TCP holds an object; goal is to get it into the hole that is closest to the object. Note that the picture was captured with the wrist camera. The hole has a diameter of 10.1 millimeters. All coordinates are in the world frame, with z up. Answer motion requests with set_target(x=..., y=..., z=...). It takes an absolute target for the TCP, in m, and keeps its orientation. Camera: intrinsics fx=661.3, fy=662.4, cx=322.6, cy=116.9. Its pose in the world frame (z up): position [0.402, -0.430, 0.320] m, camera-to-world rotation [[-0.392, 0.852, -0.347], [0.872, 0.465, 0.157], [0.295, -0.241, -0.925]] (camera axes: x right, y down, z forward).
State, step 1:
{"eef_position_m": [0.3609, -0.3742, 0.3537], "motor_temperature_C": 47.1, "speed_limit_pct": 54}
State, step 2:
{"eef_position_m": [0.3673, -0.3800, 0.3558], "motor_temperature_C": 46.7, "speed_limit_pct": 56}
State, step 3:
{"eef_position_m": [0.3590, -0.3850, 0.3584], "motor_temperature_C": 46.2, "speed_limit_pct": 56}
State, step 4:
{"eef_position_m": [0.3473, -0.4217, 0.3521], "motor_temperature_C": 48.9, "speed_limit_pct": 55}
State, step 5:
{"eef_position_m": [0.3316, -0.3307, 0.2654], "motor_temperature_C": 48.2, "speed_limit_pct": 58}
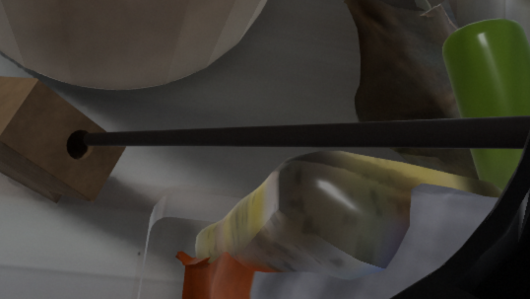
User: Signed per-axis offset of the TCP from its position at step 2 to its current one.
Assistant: [-0.0357, 0.0493, -0.0904]

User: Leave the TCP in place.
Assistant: set_target(x=0.3316, y=-0.3307, z=0.2654)
